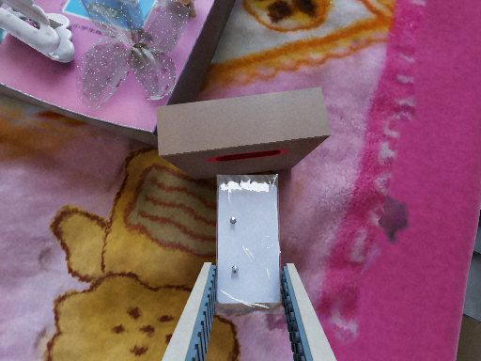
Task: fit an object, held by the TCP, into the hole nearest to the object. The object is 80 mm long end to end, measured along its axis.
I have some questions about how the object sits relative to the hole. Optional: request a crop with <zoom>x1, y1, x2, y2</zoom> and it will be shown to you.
<zoom>120, 101, 380, 361</zoom>
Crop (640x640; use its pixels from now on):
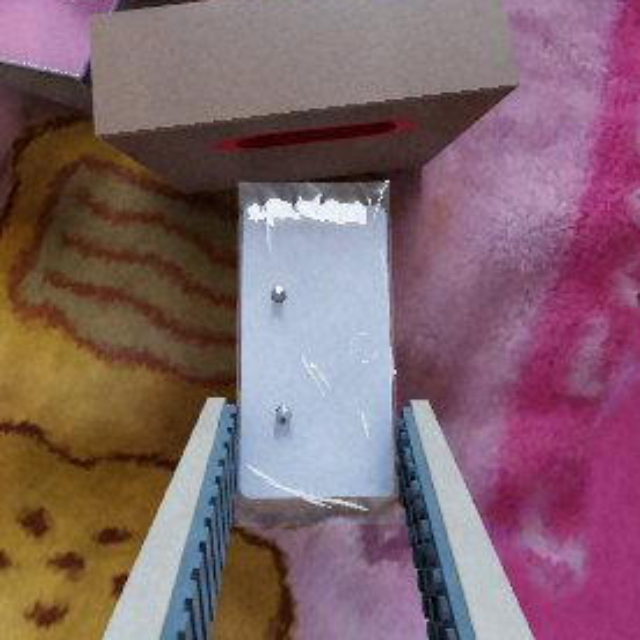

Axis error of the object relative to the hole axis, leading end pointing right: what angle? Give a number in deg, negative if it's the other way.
7

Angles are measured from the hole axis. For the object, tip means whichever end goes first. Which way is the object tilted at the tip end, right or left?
Right

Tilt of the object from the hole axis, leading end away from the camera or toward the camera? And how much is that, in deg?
1 deg toward
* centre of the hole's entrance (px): [316, 135]
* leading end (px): [313, 181]
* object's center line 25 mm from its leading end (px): [314, 281]
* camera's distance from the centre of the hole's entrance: 11.7 cm
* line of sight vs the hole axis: 74 deg
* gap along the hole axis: 1.1 cm
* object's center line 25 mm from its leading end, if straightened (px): [326, 280]
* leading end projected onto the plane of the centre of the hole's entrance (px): [308, 138]
